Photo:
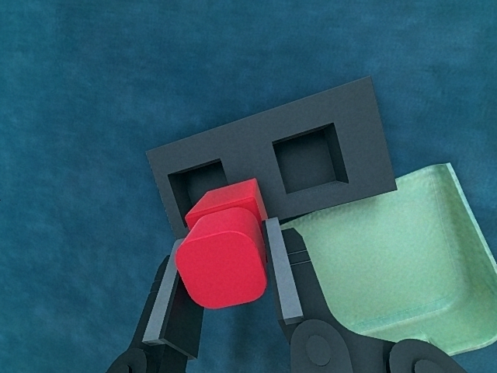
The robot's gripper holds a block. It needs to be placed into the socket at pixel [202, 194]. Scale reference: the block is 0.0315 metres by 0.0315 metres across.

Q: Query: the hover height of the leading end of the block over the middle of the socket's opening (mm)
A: 4.1 mm

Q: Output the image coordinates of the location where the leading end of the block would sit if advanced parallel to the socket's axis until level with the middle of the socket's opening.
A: (239, 206)

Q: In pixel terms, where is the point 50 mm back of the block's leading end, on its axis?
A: (225, 258)

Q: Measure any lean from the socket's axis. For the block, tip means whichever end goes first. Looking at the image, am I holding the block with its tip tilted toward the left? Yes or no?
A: Yes

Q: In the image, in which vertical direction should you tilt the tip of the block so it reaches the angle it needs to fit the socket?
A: Down

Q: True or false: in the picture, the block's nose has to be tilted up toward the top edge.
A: False

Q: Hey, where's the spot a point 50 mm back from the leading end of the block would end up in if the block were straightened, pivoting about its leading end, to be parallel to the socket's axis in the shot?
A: (217, 240)

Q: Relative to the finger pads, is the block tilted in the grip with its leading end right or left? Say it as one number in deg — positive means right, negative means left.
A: 0

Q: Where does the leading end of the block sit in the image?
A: (238, 208)

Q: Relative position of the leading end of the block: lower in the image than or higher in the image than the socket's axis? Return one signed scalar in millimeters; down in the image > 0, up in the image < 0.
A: 7.9

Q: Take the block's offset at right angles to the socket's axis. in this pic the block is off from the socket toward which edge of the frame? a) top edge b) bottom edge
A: b

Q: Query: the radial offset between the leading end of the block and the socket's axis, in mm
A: 25.9 mm

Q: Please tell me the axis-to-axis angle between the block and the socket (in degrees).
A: 9°
